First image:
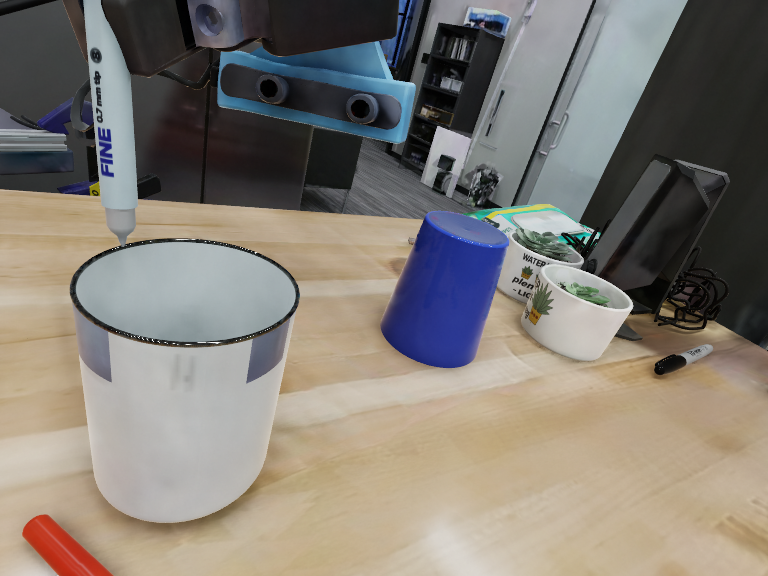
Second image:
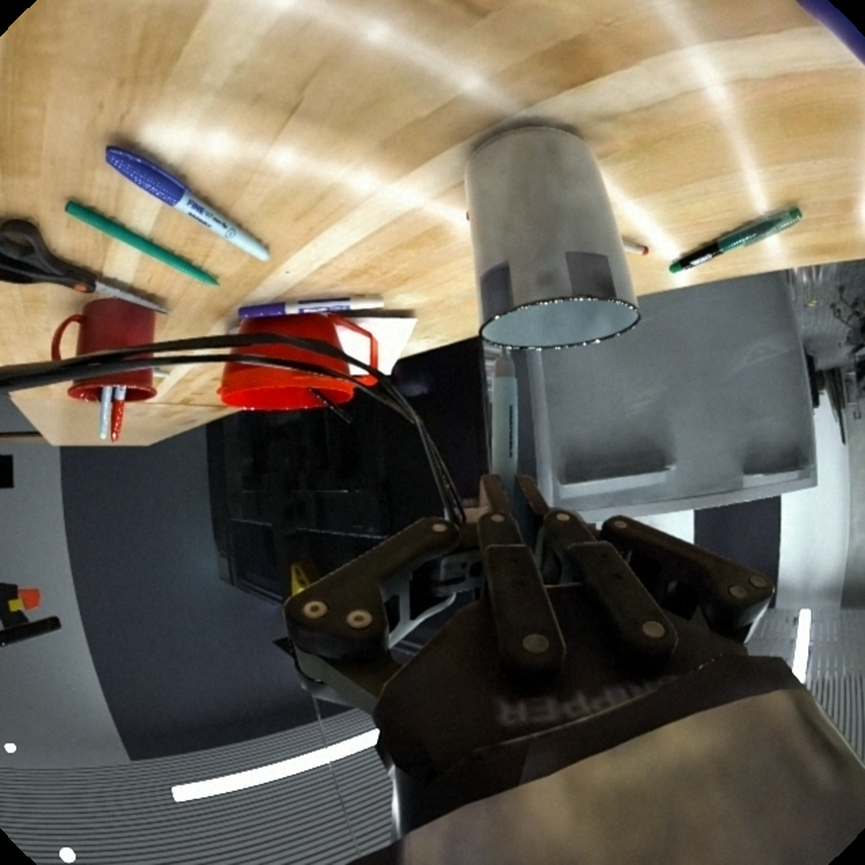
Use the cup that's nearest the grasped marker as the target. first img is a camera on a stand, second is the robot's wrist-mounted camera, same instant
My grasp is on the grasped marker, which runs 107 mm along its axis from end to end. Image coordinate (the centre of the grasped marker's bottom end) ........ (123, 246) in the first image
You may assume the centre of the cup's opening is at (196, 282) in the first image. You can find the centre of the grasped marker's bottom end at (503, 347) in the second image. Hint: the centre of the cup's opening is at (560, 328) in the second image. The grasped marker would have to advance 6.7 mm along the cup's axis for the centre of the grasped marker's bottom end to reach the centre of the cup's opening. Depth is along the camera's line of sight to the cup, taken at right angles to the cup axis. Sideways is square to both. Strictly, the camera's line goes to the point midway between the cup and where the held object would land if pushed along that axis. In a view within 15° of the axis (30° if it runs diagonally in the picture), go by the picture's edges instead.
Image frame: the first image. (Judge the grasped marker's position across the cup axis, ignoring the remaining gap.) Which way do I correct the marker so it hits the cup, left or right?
right

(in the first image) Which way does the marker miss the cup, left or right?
left

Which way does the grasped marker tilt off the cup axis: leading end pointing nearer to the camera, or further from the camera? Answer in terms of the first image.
Nearer

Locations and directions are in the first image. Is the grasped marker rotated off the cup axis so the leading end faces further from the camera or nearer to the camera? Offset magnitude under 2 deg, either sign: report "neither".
Nearer

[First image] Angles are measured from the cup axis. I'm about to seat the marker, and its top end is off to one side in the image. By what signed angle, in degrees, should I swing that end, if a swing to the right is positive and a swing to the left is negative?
3°

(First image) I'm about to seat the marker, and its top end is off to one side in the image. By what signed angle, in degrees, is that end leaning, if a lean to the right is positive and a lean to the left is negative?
-3°

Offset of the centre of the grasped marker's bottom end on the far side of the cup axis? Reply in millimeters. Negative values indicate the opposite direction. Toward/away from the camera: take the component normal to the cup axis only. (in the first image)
12

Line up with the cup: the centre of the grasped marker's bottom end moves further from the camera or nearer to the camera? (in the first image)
Nearer
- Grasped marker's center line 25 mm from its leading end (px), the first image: (117, 174)
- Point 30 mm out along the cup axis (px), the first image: (201, 202)
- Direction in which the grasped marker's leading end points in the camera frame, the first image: [-0.17, 0.90, 0.40]
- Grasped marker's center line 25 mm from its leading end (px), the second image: (504, 403)
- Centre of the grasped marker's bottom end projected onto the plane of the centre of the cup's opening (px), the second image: (502, 332)
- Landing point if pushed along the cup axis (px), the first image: (123, 263)
